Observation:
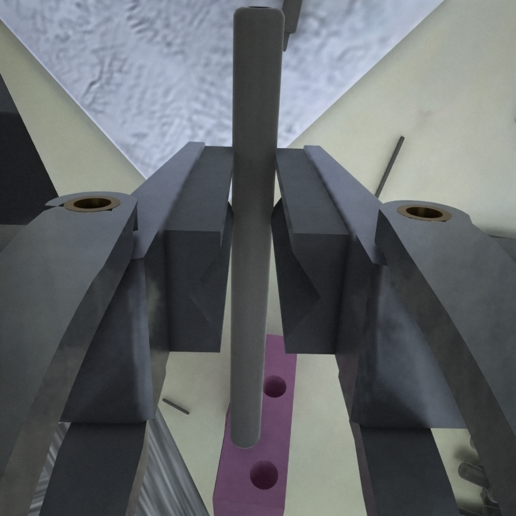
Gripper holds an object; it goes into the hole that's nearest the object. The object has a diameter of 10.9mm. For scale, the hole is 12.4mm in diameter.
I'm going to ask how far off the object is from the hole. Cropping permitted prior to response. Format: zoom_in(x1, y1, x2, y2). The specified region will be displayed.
zoom_in(110, 286, 340, 516)
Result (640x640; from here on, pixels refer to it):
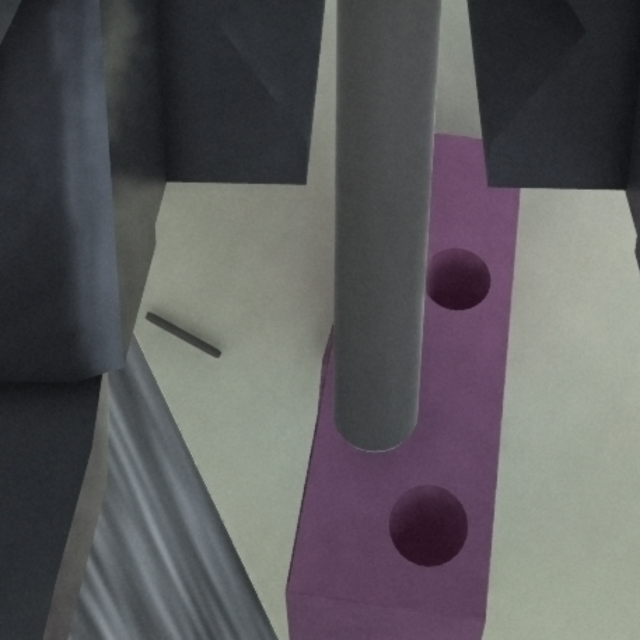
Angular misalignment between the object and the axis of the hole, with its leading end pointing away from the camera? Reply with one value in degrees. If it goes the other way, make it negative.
-14
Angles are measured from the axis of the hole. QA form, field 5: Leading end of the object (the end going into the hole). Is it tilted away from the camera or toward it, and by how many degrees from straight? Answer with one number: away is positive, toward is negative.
-14°
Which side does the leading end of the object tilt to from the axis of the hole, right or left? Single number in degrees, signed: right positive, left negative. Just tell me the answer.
1
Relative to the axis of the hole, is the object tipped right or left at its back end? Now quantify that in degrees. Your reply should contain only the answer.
Left, 1 deg
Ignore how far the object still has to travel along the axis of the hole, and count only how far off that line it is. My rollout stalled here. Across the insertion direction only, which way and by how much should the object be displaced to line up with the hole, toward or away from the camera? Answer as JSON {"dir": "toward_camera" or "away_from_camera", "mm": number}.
{"dir": "away_from_camera", "mm": 5}
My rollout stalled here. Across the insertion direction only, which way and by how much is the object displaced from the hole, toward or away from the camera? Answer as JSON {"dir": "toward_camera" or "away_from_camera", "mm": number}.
{"dir": "toward_camera", "mm": 5}
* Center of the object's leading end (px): x=375, y=421
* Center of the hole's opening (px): x=428, y=524
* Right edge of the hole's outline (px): x=468, y=528
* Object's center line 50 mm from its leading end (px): x=385, y=122
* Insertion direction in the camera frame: [-0.04, 0.70, 0.71]
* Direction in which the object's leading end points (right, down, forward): [-0.04, 0.86, 0.52]
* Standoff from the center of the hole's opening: 47 mm
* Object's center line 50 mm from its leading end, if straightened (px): x=383, y=213
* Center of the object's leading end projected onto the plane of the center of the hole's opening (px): x=369, y=552
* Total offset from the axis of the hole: 10 mm
